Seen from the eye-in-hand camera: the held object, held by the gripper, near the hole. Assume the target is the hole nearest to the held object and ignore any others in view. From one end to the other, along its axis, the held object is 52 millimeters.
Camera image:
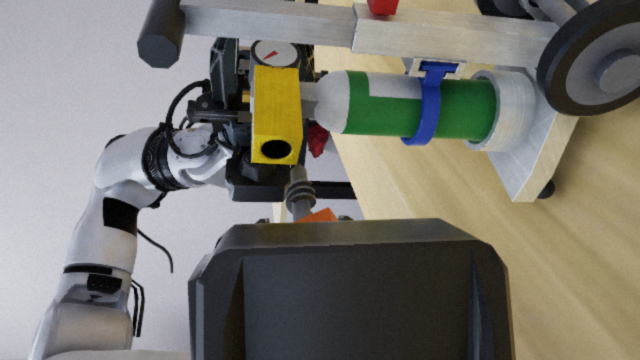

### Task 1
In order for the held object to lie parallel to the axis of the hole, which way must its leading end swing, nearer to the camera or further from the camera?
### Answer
Nearer
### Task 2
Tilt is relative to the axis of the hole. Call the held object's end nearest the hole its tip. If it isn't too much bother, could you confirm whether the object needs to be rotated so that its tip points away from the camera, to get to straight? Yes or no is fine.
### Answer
No
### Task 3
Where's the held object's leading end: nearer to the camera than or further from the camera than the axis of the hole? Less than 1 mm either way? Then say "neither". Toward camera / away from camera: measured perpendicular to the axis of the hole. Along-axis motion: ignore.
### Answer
Further
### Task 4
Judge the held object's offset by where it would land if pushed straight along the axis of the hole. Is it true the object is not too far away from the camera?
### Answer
No
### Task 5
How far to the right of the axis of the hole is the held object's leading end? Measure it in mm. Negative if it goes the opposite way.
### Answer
9.0
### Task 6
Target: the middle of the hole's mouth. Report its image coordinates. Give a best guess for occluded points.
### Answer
x=276, y=150
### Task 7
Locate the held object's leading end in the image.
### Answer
x=298, y=165
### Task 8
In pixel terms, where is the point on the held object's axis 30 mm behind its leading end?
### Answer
x=301, y=214
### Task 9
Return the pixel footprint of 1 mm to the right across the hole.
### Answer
2.4
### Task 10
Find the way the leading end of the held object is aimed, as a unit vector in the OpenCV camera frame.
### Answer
[-0.08, -0.64, 0.76]
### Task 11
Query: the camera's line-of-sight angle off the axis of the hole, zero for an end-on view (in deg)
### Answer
51 deg
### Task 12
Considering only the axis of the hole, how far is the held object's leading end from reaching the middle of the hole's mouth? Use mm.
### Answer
2.9 mm
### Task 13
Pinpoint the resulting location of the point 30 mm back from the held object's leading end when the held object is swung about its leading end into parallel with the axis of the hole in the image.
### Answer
x=302, y=226
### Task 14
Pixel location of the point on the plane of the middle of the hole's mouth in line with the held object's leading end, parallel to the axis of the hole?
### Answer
x=297, y=160
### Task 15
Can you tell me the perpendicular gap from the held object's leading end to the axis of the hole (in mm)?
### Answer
11.8 mm
